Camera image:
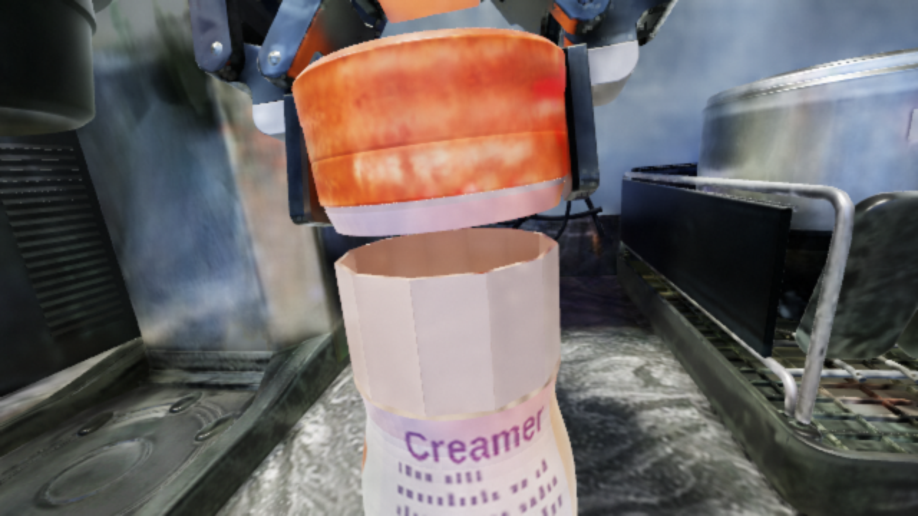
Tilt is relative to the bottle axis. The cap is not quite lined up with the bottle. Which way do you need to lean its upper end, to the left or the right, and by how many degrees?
To the right, 2°

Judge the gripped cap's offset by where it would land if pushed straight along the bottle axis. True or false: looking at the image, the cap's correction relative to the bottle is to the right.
False
